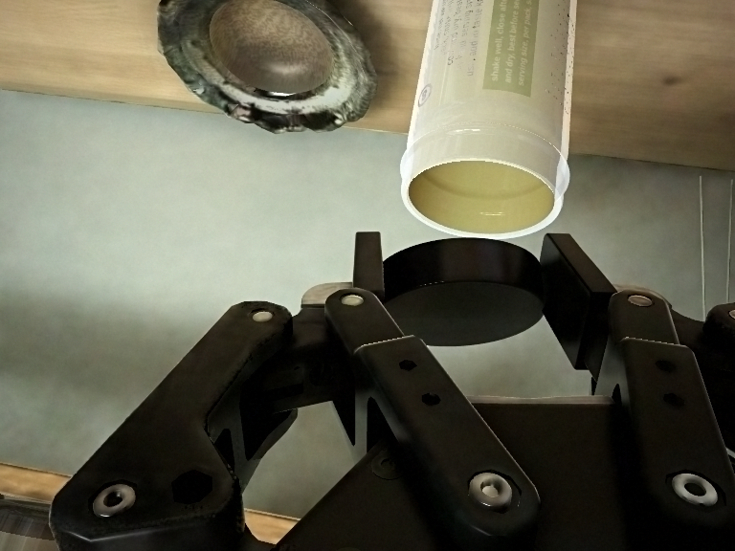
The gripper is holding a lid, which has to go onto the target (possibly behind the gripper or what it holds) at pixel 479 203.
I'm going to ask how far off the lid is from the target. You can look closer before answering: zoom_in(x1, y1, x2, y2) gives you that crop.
zoom_in(320, 80, 630, 390)
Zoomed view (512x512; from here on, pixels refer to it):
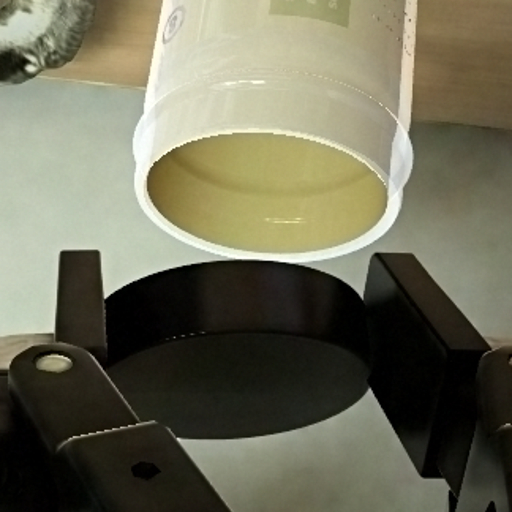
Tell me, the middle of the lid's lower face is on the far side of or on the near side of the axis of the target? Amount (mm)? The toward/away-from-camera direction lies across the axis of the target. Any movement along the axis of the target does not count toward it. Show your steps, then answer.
Leading end at (223, 328), target at (263, 203)
Gap along the axis ≈ 16.9 mm
Pushed straight on, it lands at (234, 247)
Its miss has a component of 47.5 px to the far side
Scale that way ≈ 2.69 px/mm
Offset = 47.5 / 2.69 = 17.7 mm
=> Far side, 17.7 mm
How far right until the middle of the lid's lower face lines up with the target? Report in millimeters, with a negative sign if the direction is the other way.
4.2
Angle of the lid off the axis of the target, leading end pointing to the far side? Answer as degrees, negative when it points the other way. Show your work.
If it were straight, the lid would be seen about 67° from end-on
It's seen about 64° from end-on
Its rear end leans 67 - 64 = 3° to the near side, so its leading end points to the far side
=> 3
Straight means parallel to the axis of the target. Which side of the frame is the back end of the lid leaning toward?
Right
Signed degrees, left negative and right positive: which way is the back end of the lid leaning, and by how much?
+11°
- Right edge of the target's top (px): (400, 217)
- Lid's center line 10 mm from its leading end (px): (227, 378)
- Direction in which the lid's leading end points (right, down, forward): [0.00, -0.89, 0.45]
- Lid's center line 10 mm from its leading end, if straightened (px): (216, 379)
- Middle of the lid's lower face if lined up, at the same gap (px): (252, 290)
